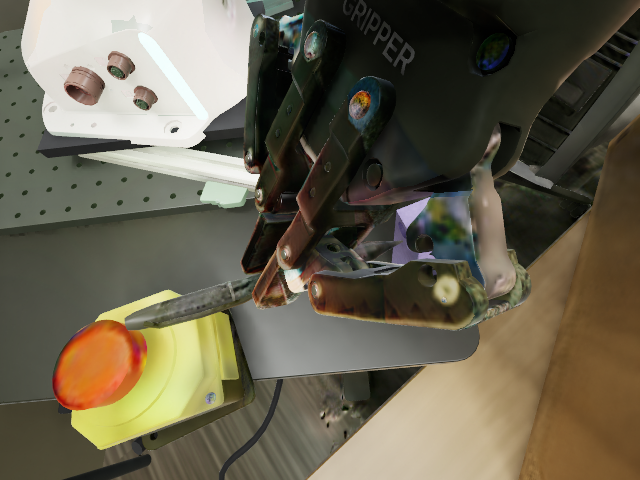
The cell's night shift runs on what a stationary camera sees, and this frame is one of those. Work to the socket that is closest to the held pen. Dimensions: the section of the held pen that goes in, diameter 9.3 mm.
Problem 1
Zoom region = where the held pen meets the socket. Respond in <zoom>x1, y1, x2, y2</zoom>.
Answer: <zoom>330, 190, 430, 290</zoom>
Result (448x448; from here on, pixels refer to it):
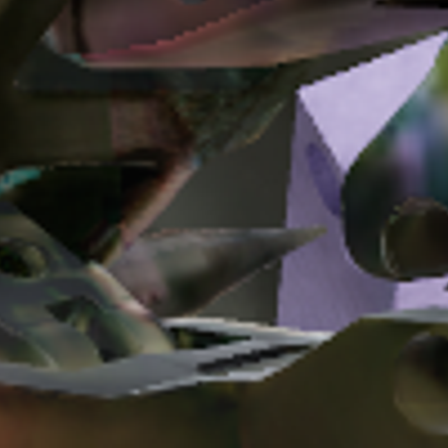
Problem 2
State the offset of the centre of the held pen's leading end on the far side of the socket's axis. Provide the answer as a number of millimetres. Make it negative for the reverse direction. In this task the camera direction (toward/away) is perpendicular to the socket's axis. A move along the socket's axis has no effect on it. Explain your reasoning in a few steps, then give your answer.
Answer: Leading end at x=323, y=229, socket at x=324, y=180
Gap along the axis ≈ 2.8 mm
Pushed straight in, it lands at x=344, y=221
Its miss has a component of 2.3 px nearer to the camera
Scale that way ≈ 2.12 px/mm
Offset = 2.3 / 2.12 = 1.1 mm
Answer: -1.1
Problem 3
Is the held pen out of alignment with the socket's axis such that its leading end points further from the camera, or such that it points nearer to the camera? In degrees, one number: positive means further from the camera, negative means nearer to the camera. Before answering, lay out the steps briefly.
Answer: If it were straight, the held pen would be seen about 75° from end-on
It's seen about 56° from end-on
Its tail end leans 75 - 56 = 19° nearer to the camera, so its leading end points further from the camera
Answer: 19
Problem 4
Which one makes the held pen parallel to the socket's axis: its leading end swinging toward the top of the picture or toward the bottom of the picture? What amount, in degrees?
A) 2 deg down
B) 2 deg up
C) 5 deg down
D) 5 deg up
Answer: D
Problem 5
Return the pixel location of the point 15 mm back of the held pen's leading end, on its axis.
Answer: x=224, y=258
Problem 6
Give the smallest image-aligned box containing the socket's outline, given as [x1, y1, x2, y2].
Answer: [306, 142, 343, 217]
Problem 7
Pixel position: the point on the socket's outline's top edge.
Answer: x=308, y=142
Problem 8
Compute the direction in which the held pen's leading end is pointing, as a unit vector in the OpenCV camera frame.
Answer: [0.90, -0.24, 0.36]
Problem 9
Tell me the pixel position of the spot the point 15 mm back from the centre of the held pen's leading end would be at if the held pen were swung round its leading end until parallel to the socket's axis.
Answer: x=214, y=272
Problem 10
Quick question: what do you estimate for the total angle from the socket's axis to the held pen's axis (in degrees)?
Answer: 20
